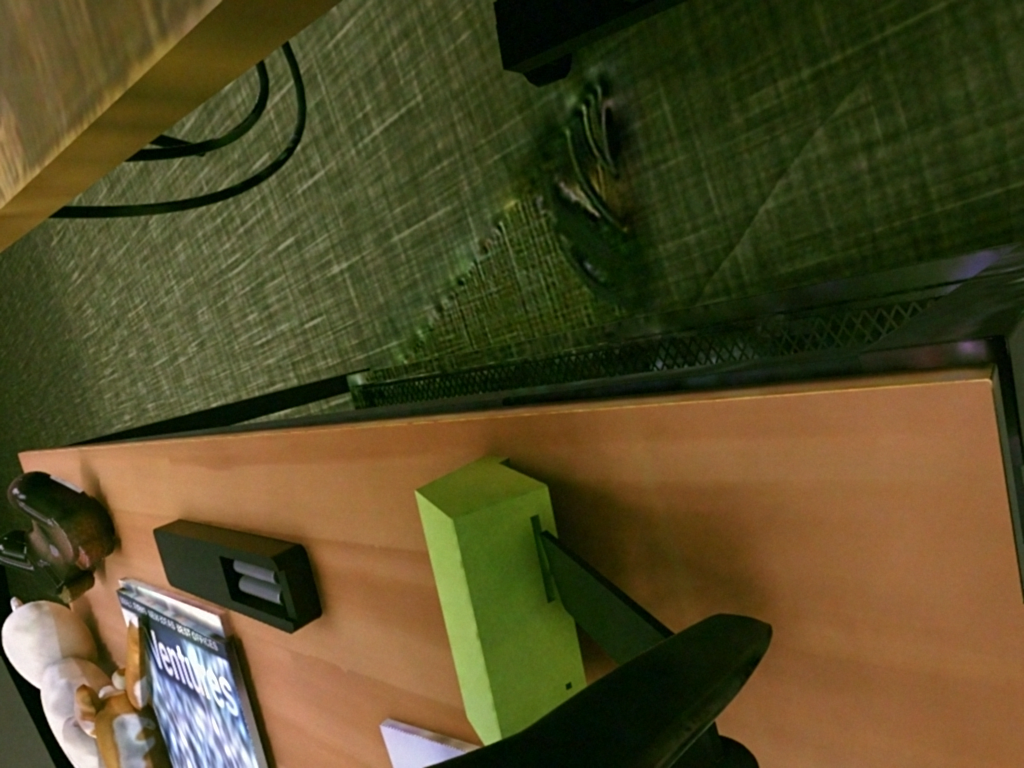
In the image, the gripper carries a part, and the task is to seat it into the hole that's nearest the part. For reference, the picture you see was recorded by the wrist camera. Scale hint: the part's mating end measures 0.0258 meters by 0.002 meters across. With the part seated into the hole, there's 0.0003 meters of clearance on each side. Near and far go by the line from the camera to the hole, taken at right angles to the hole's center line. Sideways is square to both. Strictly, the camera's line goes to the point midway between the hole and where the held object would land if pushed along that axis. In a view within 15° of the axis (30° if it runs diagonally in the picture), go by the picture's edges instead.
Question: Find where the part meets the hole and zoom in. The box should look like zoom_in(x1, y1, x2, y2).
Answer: zoom_in(480, 460, 700, 680)
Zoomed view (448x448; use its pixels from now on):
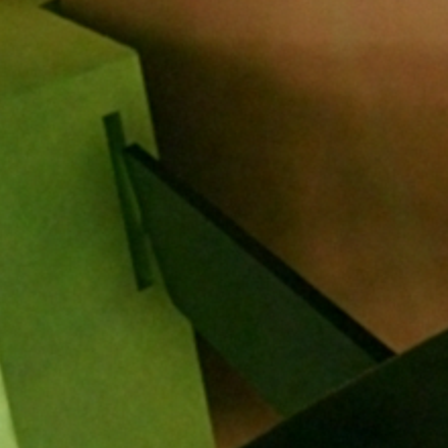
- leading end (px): [150, 221]
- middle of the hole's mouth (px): [128, 202]
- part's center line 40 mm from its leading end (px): [303, 363]
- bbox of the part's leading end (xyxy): [117, 138, 182, 301]
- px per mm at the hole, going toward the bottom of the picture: 7.3
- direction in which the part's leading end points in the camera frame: [-0.36, -0.11, 0.93]
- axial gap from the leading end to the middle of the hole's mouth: 2.2 mm
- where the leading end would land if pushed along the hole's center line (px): [143, 216]
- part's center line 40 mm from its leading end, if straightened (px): [320, 340]
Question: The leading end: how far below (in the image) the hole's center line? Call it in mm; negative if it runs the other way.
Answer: +0.5
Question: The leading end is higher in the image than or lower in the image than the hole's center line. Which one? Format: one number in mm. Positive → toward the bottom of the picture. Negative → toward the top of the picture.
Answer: +0.5
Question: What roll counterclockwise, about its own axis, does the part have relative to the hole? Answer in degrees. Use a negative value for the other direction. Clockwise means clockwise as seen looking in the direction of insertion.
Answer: +8
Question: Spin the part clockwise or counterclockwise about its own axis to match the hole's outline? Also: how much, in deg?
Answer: clockwise, 8°
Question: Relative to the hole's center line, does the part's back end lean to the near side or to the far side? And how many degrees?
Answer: 0°
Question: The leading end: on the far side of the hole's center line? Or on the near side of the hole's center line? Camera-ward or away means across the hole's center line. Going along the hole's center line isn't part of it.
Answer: far side
